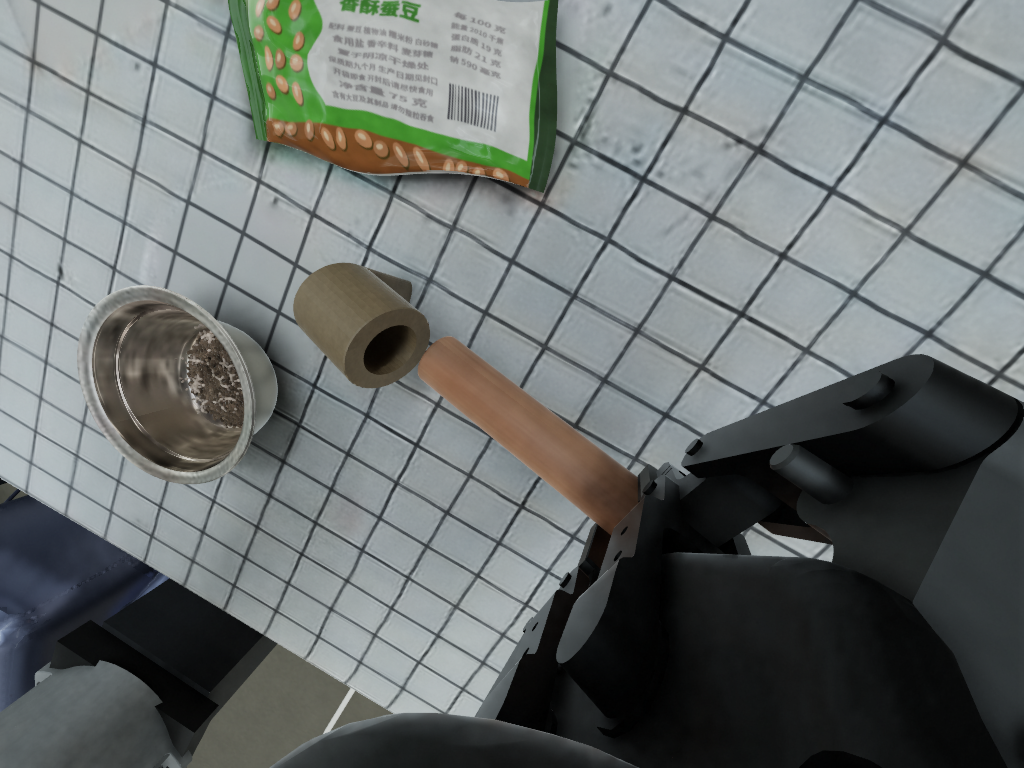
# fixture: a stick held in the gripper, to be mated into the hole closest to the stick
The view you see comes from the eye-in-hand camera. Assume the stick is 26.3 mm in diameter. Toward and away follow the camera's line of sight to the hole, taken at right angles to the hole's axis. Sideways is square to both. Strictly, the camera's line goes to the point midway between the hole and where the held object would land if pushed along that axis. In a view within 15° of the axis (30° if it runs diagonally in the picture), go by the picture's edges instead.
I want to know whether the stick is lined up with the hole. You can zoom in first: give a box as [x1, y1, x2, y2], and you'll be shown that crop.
[280, 230, 570, 520]
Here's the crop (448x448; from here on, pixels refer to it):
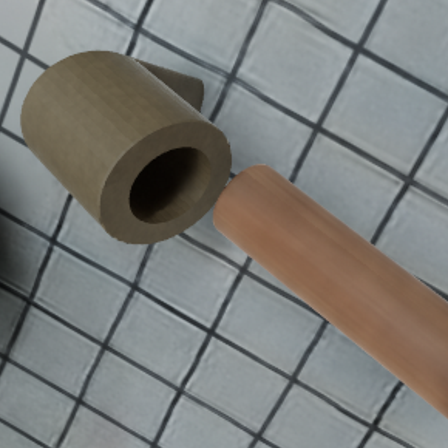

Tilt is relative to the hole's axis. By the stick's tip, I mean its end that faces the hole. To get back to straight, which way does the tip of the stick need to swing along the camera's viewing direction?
Away from the camera

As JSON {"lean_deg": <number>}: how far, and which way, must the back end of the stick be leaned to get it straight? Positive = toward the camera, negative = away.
{"lean_deg": 7.6}

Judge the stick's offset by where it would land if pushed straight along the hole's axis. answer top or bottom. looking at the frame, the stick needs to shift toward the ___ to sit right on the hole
bottom

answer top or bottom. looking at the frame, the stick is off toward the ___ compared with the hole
top

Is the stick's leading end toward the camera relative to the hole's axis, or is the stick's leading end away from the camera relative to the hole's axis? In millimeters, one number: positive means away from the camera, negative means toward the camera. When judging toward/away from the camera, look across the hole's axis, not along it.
4.0

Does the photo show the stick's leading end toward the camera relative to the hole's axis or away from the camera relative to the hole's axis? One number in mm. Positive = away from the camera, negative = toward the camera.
4.0
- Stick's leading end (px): [240, 195]
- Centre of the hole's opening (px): [172, 186]
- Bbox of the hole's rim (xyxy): [128, 147, 210, 223]
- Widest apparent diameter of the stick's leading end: 81 px
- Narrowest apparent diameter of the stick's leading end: 36 px
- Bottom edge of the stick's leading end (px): [213, 226]
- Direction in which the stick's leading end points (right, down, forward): [-0.78, -0.60, 0.19]
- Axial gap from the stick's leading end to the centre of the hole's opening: 17.8 mm
